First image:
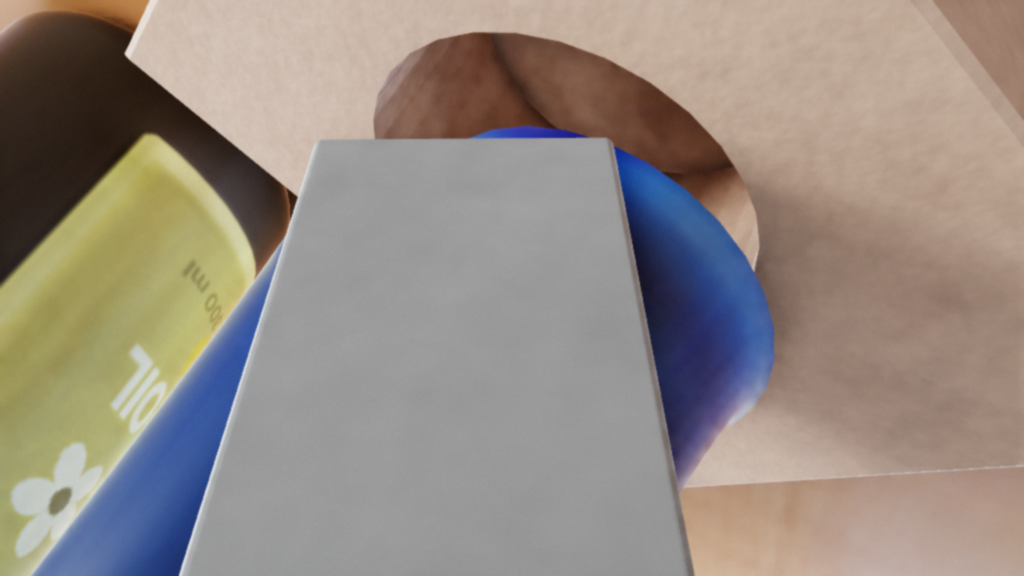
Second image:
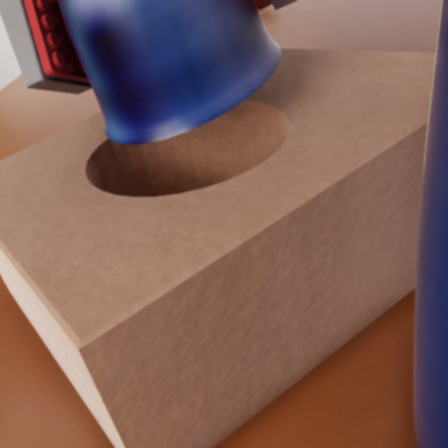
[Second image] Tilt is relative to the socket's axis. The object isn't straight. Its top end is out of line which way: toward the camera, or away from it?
toward

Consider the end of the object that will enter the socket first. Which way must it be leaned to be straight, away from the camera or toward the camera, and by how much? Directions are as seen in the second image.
Toward the camera, 4°

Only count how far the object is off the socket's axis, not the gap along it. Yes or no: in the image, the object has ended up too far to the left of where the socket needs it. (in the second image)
No

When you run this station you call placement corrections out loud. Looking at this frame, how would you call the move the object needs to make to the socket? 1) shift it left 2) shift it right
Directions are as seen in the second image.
1

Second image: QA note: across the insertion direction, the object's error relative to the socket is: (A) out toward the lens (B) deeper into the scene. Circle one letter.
B

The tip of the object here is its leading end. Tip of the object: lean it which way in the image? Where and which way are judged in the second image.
Left
